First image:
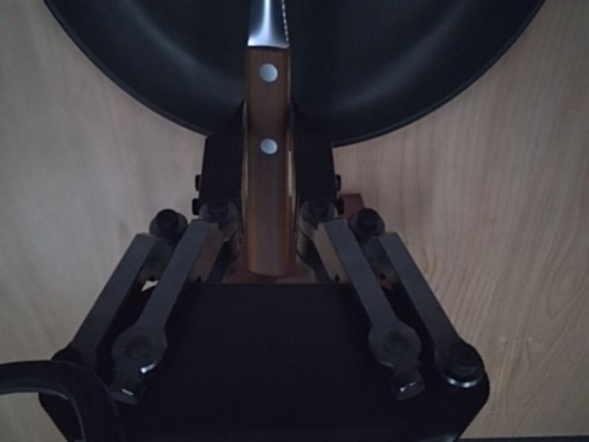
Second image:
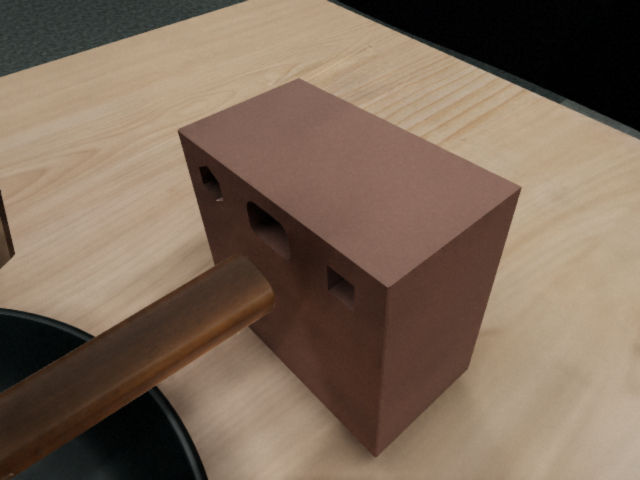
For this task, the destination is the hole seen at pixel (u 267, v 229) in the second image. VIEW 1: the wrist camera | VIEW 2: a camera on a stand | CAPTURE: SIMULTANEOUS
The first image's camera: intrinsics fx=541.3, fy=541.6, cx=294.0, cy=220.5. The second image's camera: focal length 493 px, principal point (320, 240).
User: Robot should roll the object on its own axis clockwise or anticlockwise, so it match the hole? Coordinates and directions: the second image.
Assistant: anticlockwise
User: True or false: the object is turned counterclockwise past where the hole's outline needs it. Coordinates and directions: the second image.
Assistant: False
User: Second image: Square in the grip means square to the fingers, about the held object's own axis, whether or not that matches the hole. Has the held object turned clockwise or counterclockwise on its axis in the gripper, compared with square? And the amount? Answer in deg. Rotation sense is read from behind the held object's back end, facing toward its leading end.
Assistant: Clockwise, 13 deg
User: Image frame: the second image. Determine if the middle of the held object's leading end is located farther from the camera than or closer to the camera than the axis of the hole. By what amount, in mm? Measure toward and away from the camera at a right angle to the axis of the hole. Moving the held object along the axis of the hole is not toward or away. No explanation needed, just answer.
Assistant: Closer, 7.2 mm
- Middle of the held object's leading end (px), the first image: (268, 268)
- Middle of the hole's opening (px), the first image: (295, 287)
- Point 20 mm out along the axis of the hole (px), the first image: (297, 254)
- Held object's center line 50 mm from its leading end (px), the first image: (268, 170)
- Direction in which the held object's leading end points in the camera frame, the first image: [-0.03, 0.79, 0.61]
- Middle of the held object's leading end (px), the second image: (259, 278)
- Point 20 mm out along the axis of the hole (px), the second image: (206, 265)
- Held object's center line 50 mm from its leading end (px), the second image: (66, 399)
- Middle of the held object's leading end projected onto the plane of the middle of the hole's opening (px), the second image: (295, 255)
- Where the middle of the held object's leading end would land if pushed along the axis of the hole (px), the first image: (268, 287)
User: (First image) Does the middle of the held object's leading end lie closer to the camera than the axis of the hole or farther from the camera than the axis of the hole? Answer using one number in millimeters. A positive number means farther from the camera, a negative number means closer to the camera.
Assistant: 0.0
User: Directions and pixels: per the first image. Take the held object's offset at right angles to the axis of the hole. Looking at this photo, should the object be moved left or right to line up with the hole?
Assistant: It should be moved right.
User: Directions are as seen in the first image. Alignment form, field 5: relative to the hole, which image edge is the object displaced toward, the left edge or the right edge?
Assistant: Left edge
